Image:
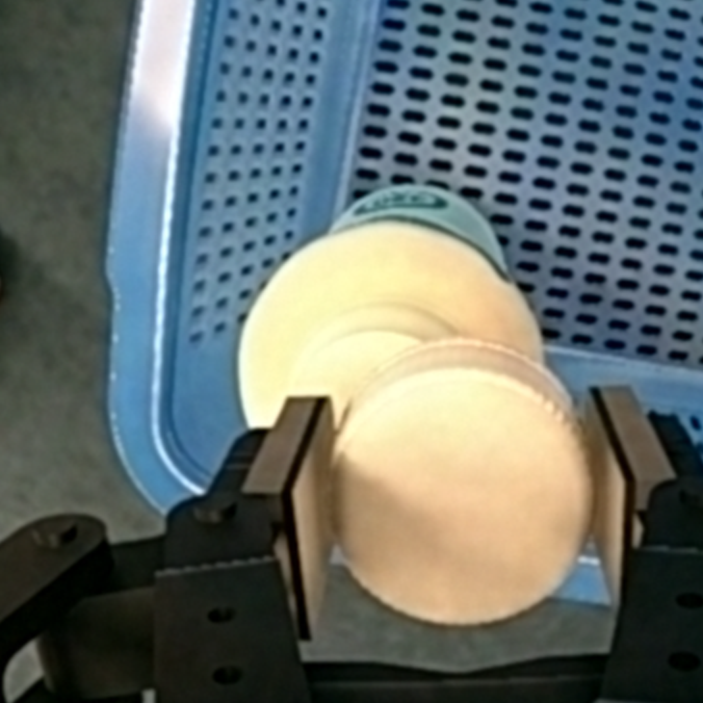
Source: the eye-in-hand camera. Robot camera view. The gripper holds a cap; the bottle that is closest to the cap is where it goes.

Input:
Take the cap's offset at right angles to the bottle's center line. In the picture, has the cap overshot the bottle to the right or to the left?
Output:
It has overshot to the right.
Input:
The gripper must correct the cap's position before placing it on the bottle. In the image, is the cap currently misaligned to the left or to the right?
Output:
To the right
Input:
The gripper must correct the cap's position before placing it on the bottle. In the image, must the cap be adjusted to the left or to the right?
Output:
To the left
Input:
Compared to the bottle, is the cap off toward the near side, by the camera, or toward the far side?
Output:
Toward the near side, 2.8 mm.
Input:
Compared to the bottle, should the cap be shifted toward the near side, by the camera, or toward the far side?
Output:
Toward the far side, 2.8 mm.
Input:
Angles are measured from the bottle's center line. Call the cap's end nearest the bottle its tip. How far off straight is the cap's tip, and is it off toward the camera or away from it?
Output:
2°, away from the camera
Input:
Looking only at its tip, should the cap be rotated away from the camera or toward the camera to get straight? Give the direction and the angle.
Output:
Toward the camera, 2°
